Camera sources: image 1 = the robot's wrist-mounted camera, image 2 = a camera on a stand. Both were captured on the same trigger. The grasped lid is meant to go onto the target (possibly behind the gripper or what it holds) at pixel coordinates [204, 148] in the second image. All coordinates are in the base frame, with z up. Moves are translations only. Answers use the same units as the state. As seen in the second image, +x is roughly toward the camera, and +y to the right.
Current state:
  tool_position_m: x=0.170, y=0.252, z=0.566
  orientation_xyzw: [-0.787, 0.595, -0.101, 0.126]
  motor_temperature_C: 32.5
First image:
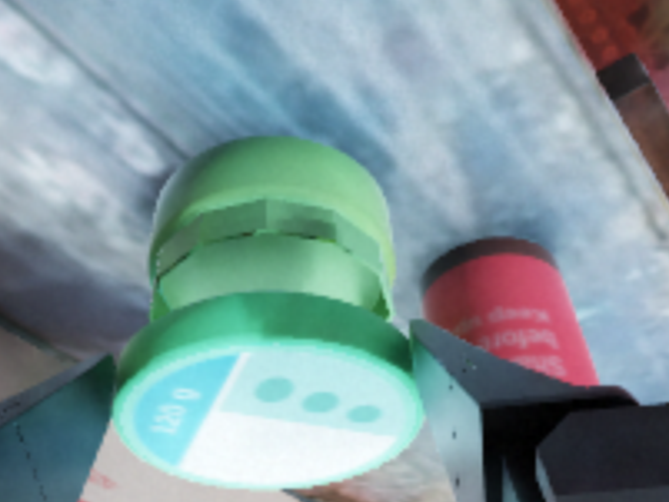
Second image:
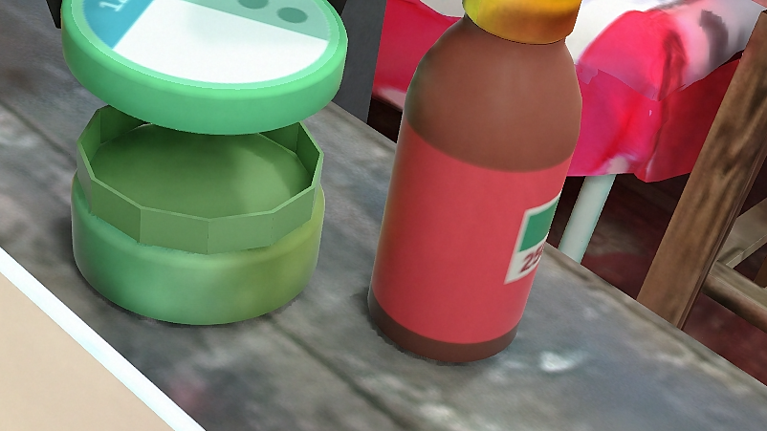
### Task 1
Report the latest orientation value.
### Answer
[-0.787, 0.595, -0.101, 0.126]
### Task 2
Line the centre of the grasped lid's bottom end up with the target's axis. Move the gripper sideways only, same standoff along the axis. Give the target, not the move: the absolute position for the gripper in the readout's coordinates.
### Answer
x=0.178, y=0.253, z=0.566
